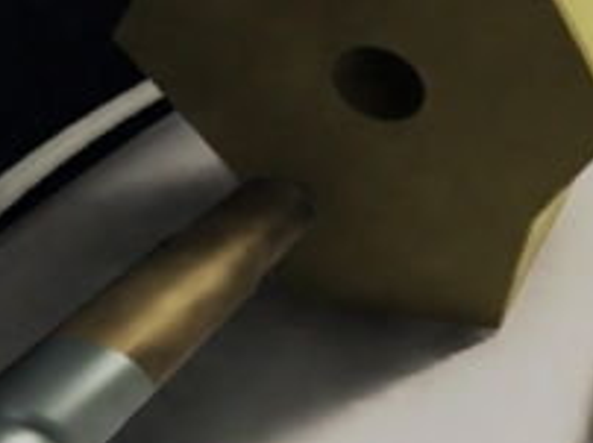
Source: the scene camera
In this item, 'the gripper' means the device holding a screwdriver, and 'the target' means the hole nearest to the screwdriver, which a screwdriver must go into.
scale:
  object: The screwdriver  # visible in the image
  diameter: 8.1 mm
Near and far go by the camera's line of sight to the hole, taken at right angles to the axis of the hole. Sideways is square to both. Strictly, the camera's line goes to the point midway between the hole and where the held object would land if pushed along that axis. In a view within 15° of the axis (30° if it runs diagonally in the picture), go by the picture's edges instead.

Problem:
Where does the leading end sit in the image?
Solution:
[288, 194]
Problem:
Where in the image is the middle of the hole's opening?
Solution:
[379, 84]
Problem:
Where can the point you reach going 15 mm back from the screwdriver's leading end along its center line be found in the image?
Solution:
[134, 335]
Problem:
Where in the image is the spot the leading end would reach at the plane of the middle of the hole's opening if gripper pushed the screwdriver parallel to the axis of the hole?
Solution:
[344, 142]
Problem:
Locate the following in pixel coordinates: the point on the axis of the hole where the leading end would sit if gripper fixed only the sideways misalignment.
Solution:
[323, 132]
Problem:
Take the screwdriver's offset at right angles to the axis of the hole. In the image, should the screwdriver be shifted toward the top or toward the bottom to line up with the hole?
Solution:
Toward the top
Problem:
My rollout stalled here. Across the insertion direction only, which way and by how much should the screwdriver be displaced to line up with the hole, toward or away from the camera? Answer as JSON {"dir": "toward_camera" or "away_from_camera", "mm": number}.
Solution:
{"dir": "toward_camera", "mm": 9.4}
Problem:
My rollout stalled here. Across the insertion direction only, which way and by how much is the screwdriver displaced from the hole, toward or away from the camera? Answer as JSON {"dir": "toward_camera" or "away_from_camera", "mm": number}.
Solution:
{"dir": "away_from_camera", "mm": 9.4}
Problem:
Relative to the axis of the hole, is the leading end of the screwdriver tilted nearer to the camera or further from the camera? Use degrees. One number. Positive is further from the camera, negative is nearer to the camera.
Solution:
-3.7
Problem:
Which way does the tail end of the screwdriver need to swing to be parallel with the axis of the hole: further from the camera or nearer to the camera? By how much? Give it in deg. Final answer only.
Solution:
3.7° nearer
